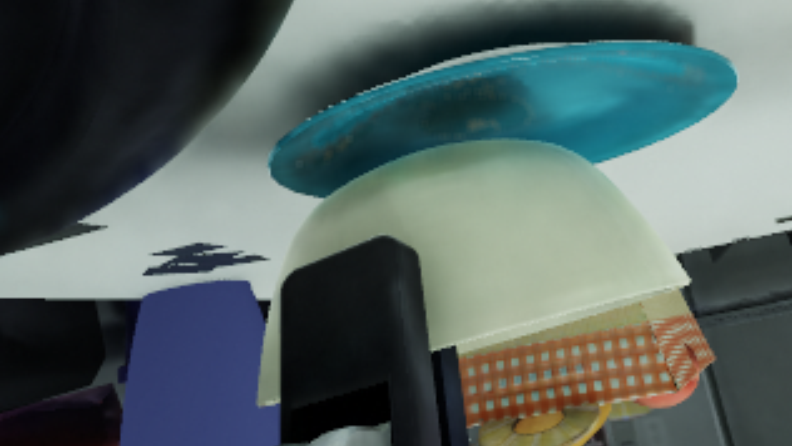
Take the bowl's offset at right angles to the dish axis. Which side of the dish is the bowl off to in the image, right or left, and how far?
Left, 16 mm

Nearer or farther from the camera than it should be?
nearer

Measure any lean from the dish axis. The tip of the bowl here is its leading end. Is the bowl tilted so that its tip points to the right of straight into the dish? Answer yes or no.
no
